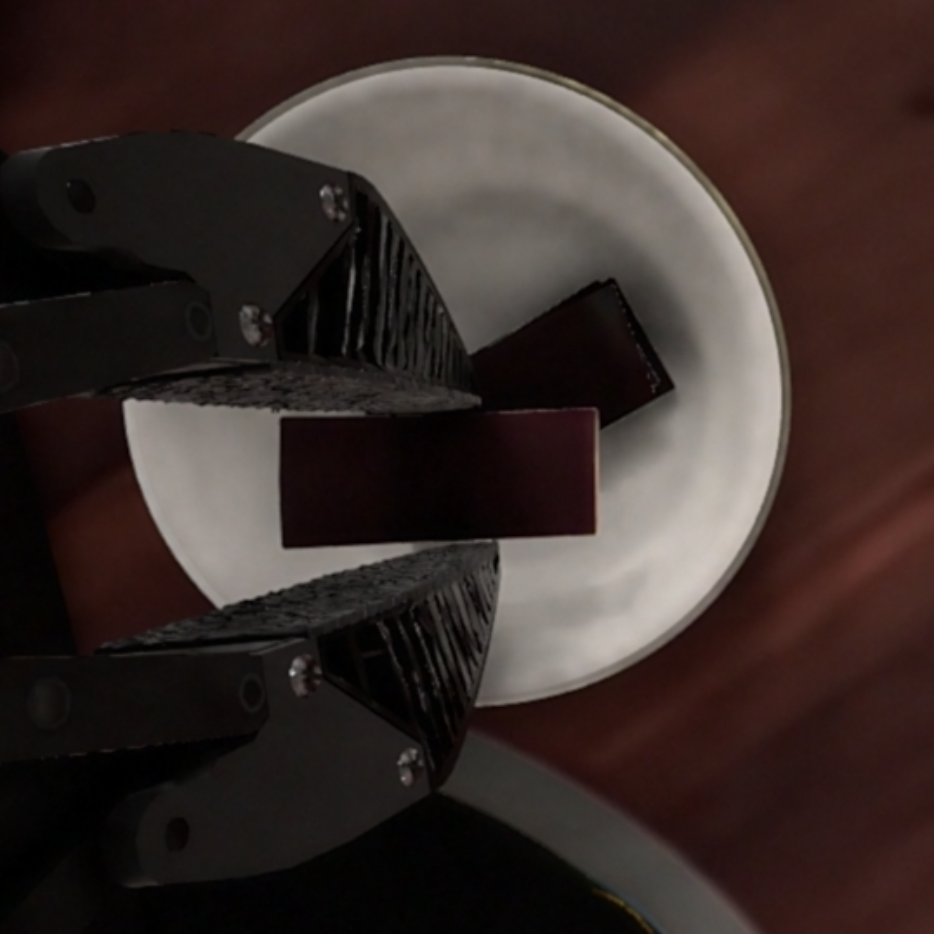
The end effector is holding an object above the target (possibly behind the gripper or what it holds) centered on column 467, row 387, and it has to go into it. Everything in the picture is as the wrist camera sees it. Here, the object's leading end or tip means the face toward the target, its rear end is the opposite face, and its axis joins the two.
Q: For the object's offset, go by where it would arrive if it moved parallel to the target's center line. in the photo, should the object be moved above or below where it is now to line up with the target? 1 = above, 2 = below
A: 1
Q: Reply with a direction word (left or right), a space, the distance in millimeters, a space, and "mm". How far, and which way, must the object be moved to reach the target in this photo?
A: right 3.5 mm
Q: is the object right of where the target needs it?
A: no
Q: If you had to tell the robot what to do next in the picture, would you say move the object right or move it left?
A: I'd say move it right.
